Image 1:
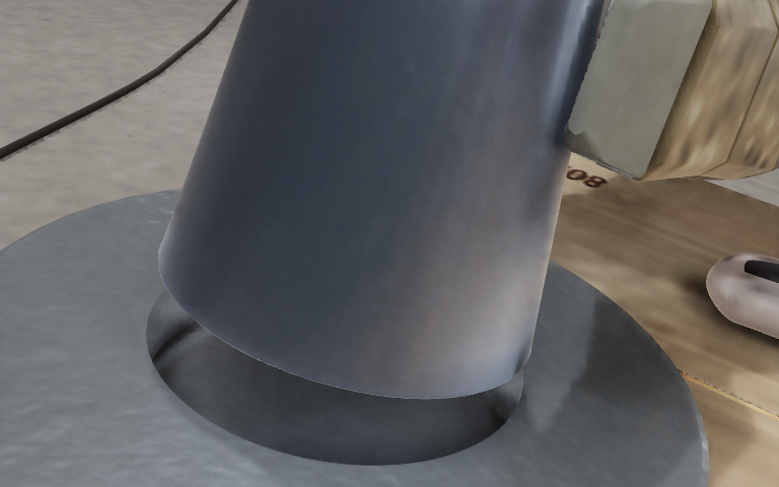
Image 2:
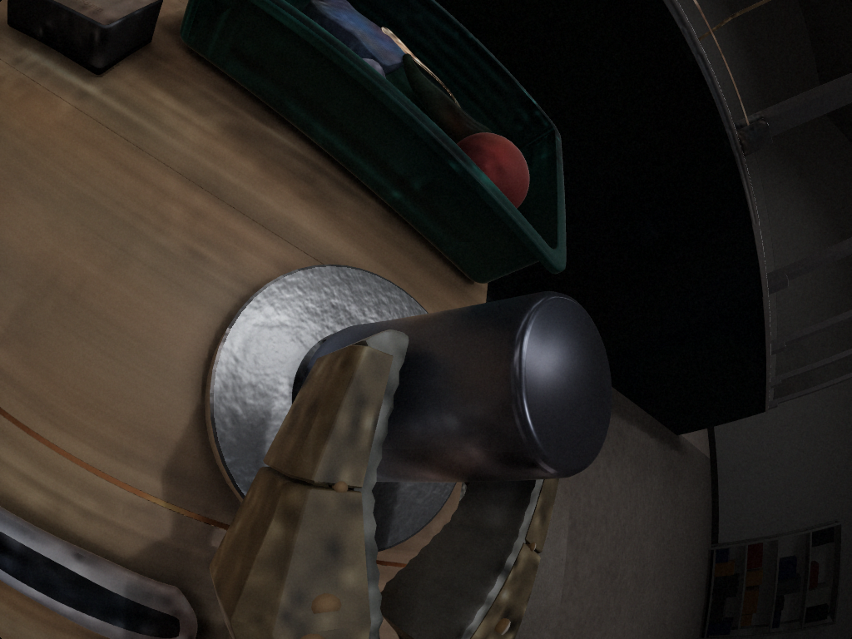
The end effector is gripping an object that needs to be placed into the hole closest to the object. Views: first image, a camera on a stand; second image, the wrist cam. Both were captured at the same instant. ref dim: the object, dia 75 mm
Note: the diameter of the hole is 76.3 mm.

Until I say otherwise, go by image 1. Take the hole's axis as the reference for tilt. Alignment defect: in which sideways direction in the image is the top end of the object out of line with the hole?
Right
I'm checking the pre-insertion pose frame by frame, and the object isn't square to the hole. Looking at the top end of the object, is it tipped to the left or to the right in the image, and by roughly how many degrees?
To the right, about 5°
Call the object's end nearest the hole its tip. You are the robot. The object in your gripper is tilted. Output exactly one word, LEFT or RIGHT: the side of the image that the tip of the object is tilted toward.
LEFT
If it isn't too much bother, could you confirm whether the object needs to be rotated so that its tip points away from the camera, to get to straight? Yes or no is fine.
Yes
